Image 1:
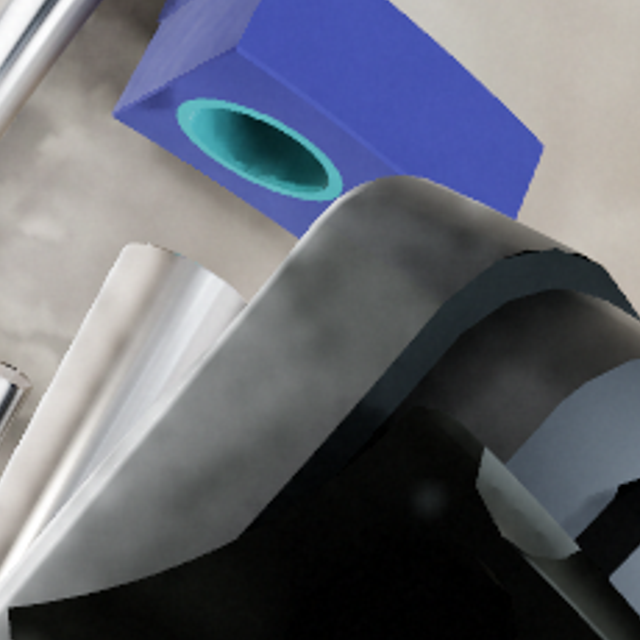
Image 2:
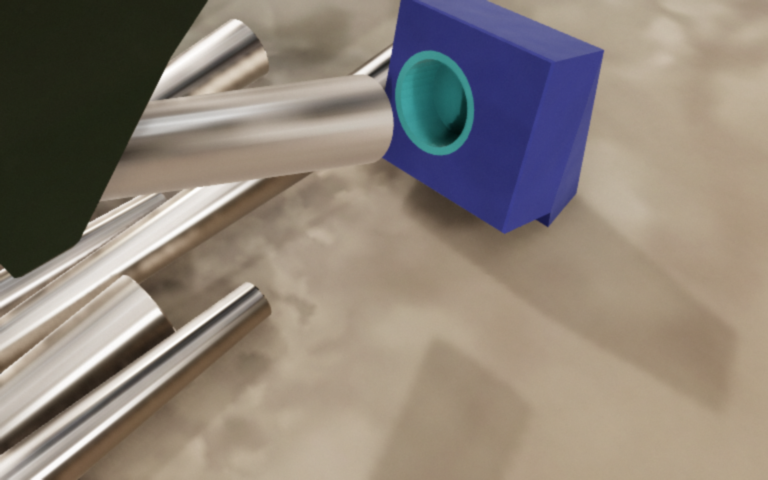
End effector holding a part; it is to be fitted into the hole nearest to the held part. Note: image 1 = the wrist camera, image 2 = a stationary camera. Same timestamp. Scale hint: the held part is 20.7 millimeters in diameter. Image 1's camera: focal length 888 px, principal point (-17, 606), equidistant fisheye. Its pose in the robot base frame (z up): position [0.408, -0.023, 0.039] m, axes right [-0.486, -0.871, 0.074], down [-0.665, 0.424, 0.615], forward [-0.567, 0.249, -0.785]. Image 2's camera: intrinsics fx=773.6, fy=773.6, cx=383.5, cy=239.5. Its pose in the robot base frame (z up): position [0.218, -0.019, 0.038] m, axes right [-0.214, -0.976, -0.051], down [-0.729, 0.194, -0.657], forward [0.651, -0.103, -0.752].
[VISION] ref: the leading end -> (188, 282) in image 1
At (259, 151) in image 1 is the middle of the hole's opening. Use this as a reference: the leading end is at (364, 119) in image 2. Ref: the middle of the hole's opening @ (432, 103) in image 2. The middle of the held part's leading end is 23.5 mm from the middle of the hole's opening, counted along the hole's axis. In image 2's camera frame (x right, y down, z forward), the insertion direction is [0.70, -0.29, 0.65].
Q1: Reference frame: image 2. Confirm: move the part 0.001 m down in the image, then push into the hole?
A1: No. Swing the part's rear end 5 deg down in the image, pivoting on its leading end. Then make that move, and guide it straight in.
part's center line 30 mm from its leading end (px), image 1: (86, 462)
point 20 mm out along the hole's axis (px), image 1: (202, 264)
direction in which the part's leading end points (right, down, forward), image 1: [0.49, -0.86, -0.13]
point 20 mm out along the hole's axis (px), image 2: (377, 118)
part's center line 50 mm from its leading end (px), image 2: (169, 145)
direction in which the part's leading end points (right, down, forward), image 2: [0.74, -0.20, 0.64]
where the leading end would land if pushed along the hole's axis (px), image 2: (431, 102)
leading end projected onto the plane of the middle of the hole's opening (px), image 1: (256, 148)
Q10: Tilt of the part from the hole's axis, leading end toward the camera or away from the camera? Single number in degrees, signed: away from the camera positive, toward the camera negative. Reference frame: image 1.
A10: +5
